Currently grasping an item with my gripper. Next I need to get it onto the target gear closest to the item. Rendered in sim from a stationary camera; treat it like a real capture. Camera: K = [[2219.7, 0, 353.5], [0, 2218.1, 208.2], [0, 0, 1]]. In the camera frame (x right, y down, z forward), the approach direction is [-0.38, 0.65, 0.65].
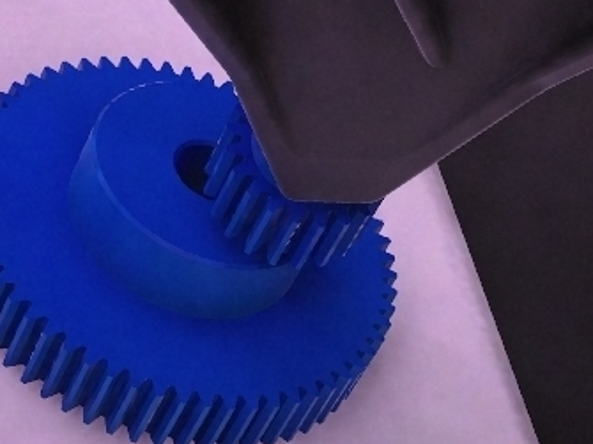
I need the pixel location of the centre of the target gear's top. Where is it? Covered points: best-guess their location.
(212, 170)
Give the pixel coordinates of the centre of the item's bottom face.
(285, 195)
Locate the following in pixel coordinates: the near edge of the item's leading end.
(253, 257)
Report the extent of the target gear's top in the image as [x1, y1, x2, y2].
[91, 78, 329, 268]
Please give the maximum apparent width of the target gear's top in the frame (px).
252 px
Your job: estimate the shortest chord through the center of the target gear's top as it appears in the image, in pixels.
167 px
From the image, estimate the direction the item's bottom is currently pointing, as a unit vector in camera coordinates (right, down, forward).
[-0.32, 0.52, 0.80]
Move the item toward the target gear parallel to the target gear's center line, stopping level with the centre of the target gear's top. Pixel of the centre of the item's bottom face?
(271, 221)
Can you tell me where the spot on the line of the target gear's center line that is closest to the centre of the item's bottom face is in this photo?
(226, 143)
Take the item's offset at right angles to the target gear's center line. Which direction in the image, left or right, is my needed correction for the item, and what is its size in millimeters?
Left, 10 mm
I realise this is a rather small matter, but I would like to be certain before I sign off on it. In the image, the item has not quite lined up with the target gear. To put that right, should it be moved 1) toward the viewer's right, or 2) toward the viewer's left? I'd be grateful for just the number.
2
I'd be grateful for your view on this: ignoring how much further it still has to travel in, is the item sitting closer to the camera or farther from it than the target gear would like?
closer
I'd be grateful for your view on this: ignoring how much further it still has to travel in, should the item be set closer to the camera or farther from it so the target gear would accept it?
farther
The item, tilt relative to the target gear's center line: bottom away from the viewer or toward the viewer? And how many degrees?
Away, 12°
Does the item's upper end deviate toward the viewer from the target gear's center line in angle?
Yes
